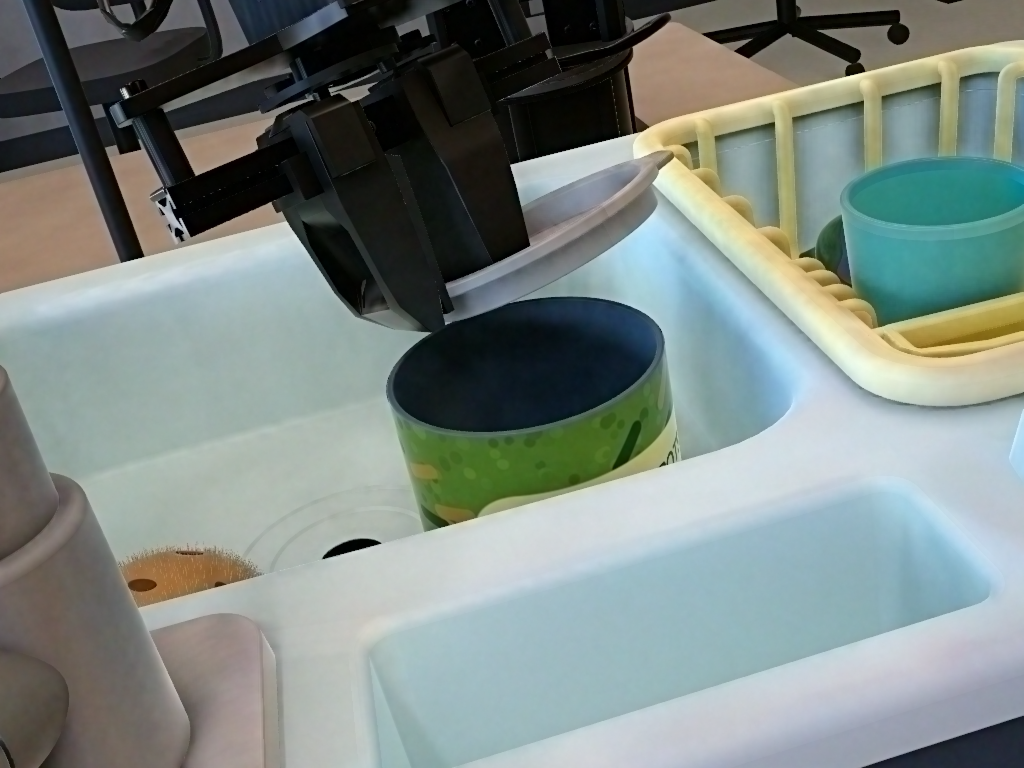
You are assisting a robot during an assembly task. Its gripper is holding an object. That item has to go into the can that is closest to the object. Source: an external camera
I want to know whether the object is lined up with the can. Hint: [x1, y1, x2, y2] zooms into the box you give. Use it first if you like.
[380, 60, 930, 610]
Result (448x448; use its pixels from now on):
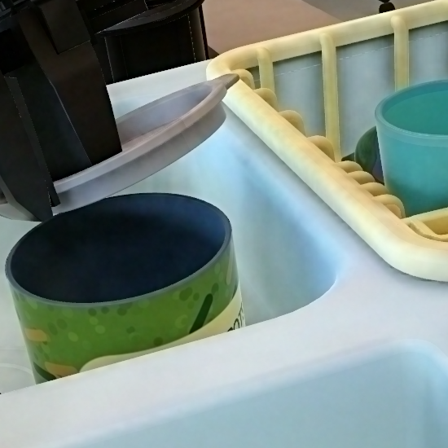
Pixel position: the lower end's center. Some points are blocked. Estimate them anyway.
(134, 162)
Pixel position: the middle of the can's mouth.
(116, 243)
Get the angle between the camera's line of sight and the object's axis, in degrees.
80
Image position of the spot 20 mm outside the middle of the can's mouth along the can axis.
(103, 177)
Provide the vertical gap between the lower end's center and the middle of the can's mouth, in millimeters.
12.6
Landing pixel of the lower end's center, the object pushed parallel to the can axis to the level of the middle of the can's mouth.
(141, 201)
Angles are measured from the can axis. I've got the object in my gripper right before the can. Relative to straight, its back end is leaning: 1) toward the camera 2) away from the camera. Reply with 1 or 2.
2
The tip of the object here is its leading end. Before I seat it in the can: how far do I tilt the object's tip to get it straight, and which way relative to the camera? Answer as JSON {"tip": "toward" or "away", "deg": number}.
{"tip": "away", "deg": 12}
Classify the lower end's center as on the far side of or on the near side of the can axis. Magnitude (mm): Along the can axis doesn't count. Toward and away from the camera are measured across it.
23.9 mm to the far side
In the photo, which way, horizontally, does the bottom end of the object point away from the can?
Right
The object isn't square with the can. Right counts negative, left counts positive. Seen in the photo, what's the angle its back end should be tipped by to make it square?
-16°
